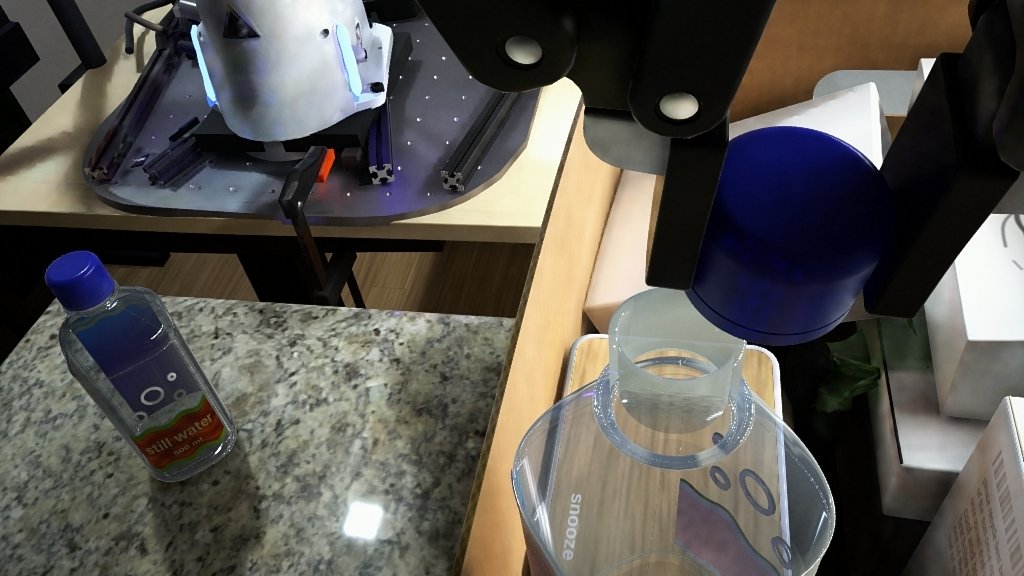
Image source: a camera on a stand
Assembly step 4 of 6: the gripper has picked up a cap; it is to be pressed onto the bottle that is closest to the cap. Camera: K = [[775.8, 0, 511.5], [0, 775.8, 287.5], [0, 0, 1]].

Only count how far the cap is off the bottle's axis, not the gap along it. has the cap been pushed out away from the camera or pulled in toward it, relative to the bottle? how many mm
pushed out away from the camera, 6.4 mm
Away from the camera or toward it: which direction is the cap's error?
Away from the camera.
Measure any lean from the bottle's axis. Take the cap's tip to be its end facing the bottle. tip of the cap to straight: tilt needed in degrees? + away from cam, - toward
-13°
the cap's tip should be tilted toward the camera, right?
yes
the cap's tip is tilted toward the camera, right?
no
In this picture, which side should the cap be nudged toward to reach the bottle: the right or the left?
It should be nudged toward the left.
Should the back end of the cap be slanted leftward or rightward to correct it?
It should be slanted leftward.
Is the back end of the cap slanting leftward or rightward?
It slants rightward.
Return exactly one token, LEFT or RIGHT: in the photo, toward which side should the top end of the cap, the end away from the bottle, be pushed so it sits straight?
LEFT
